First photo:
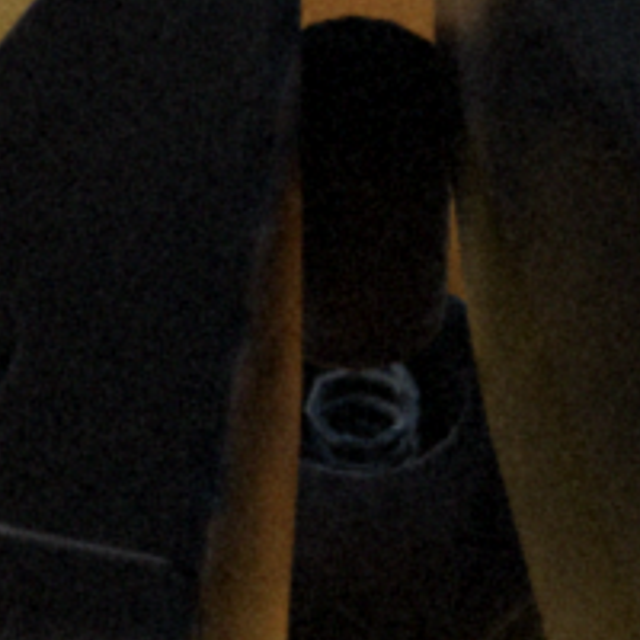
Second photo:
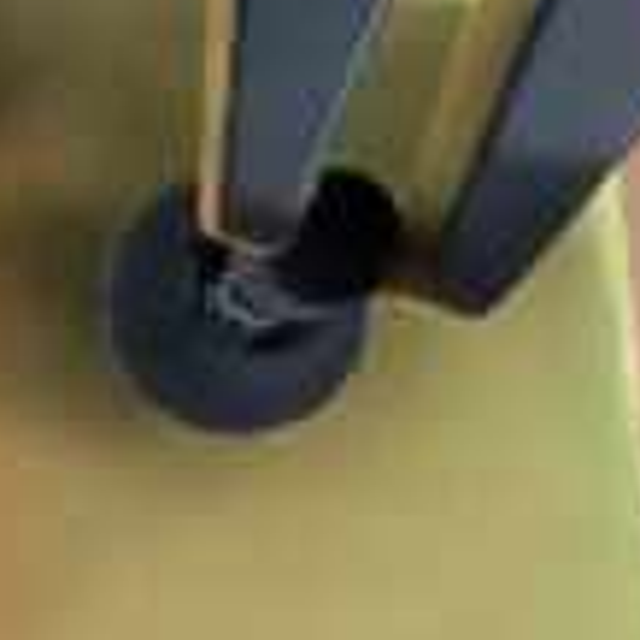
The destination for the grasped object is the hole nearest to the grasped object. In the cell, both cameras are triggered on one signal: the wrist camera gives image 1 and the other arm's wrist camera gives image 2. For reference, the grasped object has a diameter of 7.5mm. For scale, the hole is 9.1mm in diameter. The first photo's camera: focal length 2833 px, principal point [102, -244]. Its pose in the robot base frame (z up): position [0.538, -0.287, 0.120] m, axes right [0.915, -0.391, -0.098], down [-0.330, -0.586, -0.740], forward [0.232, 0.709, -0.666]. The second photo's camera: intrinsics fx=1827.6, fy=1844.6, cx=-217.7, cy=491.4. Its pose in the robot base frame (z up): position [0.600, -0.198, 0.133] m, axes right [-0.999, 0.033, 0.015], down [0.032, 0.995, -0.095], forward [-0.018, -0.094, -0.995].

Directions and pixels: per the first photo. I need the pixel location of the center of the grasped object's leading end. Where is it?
[353, 311]

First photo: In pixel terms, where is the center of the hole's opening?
[361, 377]

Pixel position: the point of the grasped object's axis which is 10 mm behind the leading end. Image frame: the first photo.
[356, 122]

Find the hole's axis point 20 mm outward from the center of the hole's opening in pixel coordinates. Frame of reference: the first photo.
[341, 65]

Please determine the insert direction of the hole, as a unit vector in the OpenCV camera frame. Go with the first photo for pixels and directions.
[0.10, 0.74, 0.67]

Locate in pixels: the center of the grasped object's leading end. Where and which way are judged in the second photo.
[294, 256]

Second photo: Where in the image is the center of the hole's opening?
[265, 279]

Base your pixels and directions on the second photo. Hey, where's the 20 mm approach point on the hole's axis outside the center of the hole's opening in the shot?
[370, 199]

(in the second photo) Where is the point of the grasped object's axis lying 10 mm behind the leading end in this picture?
[324, 242]

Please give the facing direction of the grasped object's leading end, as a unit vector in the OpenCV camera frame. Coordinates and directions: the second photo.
[0.11, -0.05, 0.99]

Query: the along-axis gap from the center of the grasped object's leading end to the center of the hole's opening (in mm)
5.2 mm

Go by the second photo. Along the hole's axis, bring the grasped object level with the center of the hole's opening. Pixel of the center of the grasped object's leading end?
[269, 274]

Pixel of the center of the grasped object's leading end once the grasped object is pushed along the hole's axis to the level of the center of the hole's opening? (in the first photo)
[357, 385]

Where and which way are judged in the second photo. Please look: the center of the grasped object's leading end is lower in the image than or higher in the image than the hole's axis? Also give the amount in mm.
higher, 0.3 mm

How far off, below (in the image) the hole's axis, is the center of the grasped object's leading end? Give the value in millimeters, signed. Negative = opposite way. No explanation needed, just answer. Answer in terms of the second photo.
-0.3

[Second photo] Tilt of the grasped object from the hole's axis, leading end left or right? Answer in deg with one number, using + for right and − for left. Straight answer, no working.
+7

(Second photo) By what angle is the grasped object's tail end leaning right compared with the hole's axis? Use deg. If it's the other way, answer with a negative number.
-7

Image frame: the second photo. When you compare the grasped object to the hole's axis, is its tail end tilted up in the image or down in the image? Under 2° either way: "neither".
down

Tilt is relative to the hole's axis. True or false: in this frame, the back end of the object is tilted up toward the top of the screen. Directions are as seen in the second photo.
False

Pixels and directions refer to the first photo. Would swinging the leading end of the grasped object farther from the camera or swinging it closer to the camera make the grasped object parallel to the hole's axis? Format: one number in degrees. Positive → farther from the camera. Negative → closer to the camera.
+10
